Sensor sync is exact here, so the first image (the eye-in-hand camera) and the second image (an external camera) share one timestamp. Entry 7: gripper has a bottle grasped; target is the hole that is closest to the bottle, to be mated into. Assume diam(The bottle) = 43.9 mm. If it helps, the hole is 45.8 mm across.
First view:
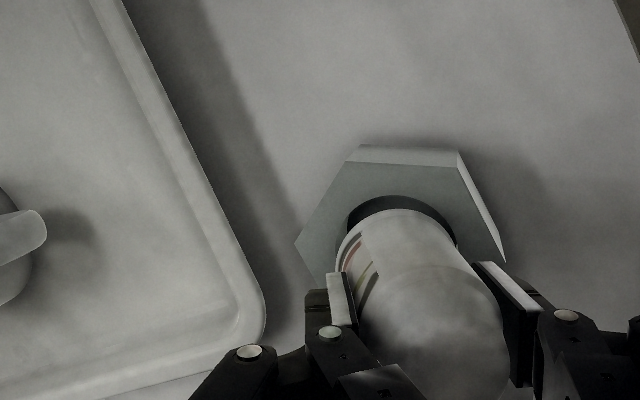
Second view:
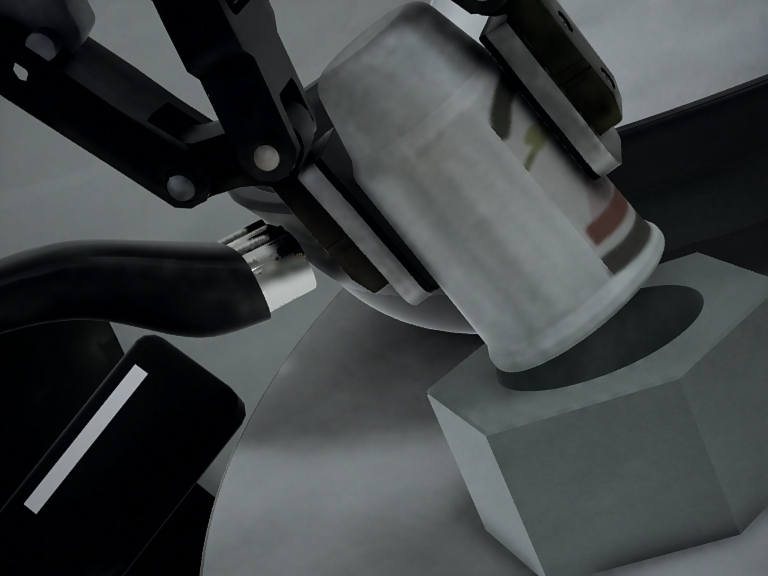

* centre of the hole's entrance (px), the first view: (395, 254)
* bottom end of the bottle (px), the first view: (395, 266)
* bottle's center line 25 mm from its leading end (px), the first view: (410, 295)
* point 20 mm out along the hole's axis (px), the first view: (389, 276)
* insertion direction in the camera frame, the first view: [0.24, -0.28, 0.93]
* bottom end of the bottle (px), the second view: (581, 303)
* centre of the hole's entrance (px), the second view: (598, 336)
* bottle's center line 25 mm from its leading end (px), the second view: (506, 212)
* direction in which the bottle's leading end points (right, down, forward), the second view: [0.63, 0.74, 0.22]
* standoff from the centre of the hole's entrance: 8 mm
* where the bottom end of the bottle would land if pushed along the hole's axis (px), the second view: (594, 334)
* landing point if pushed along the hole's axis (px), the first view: (397, 258)
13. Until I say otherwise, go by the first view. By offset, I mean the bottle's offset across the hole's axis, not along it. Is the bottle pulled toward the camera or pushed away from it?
pushed
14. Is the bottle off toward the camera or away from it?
away
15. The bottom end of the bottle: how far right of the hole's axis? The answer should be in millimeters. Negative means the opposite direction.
1
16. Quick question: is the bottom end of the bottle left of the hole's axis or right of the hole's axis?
right
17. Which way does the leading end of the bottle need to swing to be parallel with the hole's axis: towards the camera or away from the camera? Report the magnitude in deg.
6° towards
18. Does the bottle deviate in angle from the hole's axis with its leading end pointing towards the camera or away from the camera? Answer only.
away
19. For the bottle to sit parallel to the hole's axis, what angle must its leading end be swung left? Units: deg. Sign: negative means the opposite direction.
-15
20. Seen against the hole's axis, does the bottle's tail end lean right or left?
right
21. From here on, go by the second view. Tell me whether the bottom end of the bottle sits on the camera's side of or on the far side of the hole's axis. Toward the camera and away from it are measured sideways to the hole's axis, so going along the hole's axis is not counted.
far side
